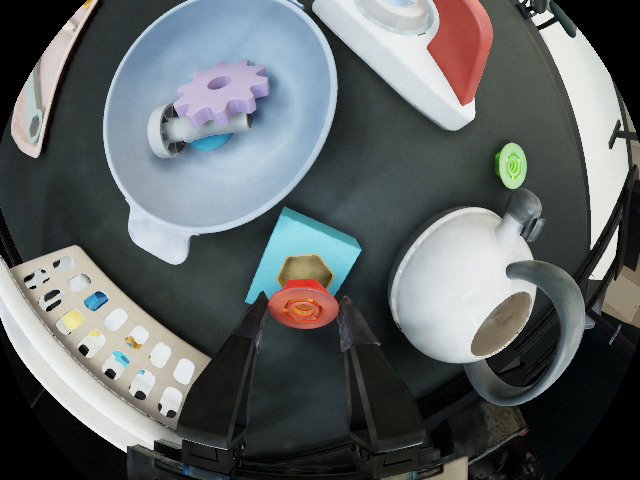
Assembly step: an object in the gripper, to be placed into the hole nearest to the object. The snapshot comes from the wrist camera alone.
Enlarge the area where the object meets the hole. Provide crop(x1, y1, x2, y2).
crop(240, 230, 360, 350)
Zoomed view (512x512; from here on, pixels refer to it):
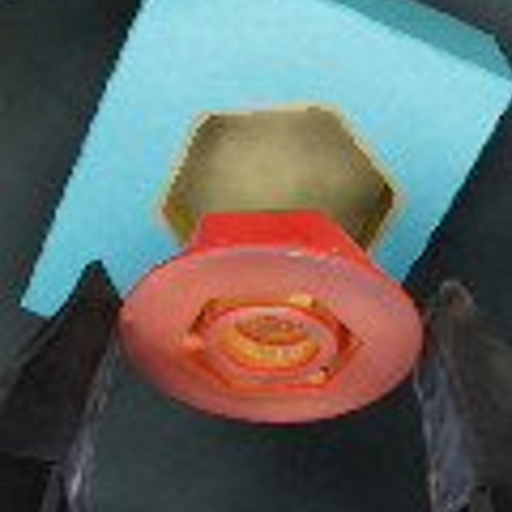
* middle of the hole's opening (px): (277,205)
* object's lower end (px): (273,271)
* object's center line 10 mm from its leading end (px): (270,333)
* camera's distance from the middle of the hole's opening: 14.3 cm
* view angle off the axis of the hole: 29.5°
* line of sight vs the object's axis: 50.3°
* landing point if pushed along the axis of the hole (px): (275,205)
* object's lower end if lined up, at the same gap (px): (275,270)
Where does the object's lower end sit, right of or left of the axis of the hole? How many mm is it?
0 mm
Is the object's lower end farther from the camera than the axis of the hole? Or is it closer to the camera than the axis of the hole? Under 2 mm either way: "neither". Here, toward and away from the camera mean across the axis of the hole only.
neither
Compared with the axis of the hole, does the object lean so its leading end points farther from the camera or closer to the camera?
closer
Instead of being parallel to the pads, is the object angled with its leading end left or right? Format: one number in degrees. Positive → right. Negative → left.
0.4
